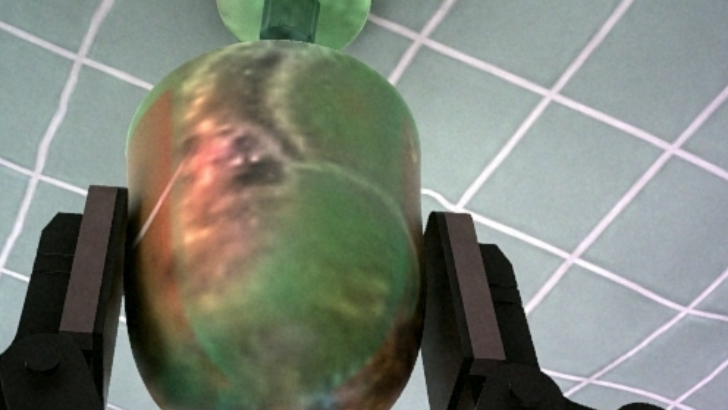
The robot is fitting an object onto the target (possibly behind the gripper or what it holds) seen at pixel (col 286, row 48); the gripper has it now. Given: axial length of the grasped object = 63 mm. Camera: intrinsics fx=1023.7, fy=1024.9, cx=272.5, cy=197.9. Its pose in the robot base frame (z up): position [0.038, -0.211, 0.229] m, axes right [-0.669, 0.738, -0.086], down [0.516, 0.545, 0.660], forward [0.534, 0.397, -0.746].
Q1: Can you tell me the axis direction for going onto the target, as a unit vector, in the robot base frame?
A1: [0.00, 0.00, -1.00]
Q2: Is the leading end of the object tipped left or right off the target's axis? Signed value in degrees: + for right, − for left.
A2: -5
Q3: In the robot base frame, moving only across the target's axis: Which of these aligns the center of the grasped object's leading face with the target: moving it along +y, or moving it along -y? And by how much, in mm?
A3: 2.4 mm -y
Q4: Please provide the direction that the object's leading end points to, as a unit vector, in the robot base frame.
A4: [0.04, -0.09, -1.00]
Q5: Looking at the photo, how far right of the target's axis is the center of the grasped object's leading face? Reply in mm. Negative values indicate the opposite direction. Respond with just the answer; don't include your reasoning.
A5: 0.5
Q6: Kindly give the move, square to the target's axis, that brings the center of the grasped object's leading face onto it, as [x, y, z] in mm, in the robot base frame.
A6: [-2.5, -2.4, 0.0]
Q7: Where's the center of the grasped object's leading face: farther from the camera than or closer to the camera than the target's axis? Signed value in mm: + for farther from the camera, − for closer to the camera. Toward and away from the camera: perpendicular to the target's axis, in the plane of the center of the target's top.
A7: 3.4
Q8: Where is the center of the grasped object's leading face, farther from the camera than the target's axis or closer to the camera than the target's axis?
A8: farther
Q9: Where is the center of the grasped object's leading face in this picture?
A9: (273, 158)
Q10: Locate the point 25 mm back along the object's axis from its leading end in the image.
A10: (274, 245)
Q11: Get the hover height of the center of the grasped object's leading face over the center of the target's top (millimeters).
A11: 36.1
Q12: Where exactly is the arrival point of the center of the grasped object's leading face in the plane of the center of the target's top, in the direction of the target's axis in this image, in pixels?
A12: (286, 60)
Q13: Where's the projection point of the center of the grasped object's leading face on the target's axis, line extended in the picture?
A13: (272, 145)
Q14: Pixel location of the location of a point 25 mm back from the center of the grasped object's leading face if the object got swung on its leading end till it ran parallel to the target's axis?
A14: (262, 242)
